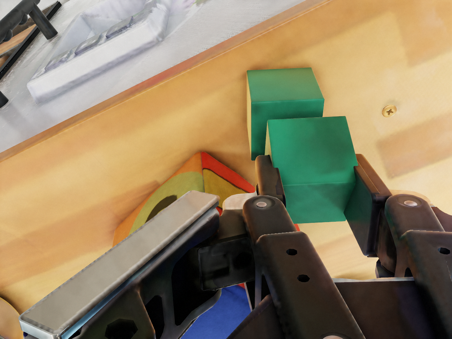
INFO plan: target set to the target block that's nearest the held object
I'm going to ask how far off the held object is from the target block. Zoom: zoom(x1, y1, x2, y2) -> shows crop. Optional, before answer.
zoom(190, 20, 390, 220)
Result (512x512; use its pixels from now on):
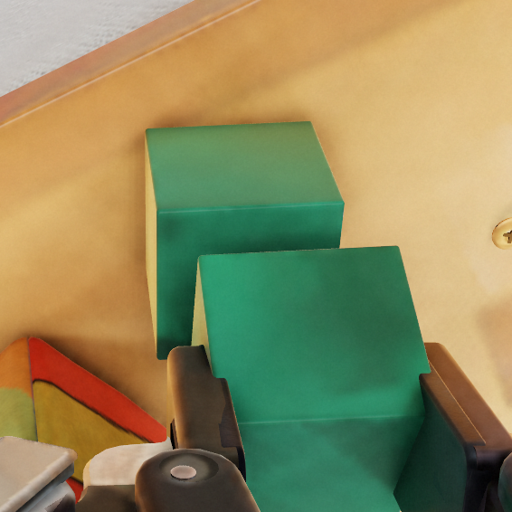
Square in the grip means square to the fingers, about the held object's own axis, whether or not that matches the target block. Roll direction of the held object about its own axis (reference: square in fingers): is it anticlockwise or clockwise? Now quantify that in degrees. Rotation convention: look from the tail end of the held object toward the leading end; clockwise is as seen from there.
0°
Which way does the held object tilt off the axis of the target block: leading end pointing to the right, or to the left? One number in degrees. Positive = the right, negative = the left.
4
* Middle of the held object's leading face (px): [287, 309]
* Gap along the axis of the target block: 9.3 mm
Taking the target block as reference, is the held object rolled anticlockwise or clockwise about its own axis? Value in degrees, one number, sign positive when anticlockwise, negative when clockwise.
0
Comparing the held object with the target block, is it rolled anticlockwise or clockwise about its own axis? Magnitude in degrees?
0°
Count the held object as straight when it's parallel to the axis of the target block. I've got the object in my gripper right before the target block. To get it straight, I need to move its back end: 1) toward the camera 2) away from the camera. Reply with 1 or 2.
1
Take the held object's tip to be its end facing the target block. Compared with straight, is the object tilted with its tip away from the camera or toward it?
It's tilted with its tip toward the camera.
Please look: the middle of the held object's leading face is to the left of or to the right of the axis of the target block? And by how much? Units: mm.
5.1 mm right
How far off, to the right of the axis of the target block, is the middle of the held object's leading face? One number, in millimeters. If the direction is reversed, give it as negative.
5.1
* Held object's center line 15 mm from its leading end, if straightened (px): [304, 368]
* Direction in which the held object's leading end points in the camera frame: [-0.04, -0.83, 0.56]
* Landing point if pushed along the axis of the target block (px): [277, 277]
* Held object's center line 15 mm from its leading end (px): [301, 390]
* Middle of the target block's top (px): [246, 285]
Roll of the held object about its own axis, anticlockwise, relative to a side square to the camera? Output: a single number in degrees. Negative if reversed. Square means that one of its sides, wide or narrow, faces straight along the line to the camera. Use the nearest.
-12
